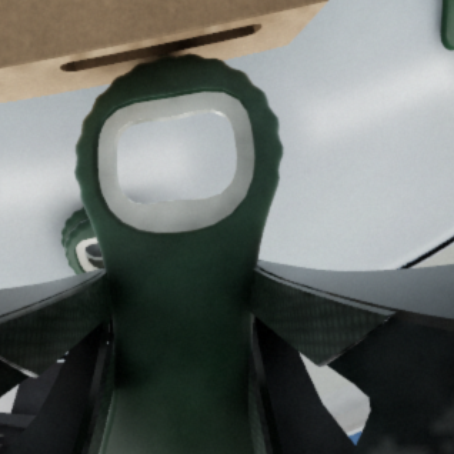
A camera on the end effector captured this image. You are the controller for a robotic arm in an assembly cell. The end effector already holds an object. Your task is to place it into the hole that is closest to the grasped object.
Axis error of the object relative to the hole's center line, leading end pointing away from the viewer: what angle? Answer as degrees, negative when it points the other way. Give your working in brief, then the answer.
If it were straight, the object would be seen about 75° from end-on
It's seen about 63° from end-on
Its back end leans 75 - 63 = 12° toward the viewer, so its leading end points away from the viewer
Final answer: 12
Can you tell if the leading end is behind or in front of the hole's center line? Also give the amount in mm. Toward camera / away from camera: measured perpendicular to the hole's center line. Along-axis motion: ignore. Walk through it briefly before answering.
Leading end at (164, 57), hole at (162, 49)
Gap along the axis ≈ 0.6 mm
Pushed straight in, it lands at (164, 54)
Its miss has a component of 5.6 px away from the viewer
Scale that way ≈ 1.22 px/mm
Offset = 5.6 / 1.22 = 4.6 mm
Final answer: Behind, 4.6 mm
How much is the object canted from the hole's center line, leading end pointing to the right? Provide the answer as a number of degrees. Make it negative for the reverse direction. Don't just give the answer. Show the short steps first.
Leading end at (164, 57)
50 mm back along its center line: (184, 279)
If it were straight, that would be at (206, 267)
The difference has a component of 22.2 px to the left
At about 4.83 px/mm, that's 22.2 / 4.83 = 4.6 mm
Its back end leans asin(4.6 / 50) = 5° that way, so its leading end points to the right
Final answer: 5
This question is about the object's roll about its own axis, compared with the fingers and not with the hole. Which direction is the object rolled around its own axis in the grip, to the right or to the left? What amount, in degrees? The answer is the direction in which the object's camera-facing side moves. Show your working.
Across its leading end, its midline runs from (135, 63) to (195, 50)
Square in the fingers, that would run from (133, 60) to (196, 53)
So it's rolled about 14° to the left
Final answer: Left, 14°
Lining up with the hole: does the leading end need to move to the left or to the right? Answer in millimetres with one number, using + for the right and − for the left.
-0.1
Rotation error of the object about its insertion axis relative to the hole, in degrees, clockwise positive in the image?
-15
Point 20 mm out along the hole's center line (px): (181, 136)
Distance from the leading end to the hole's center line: 4.6 mm
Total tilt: 13°
